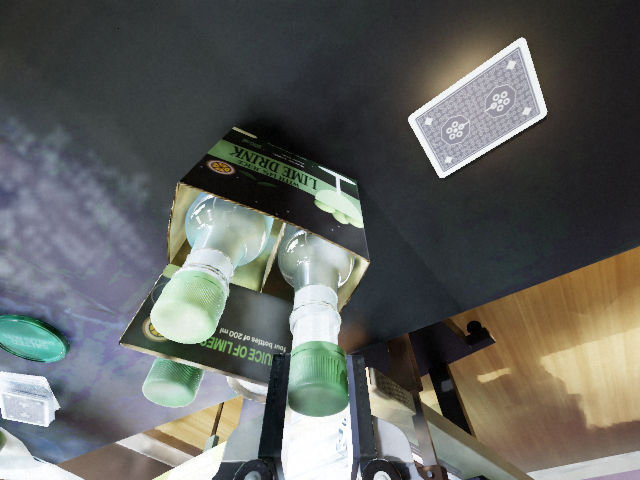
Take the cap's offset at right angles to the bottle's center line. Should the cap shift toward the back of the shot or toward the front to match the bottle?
Toward the back
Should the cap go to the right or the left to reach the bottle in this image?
The left
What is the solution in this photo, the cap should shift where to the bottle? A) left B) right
A
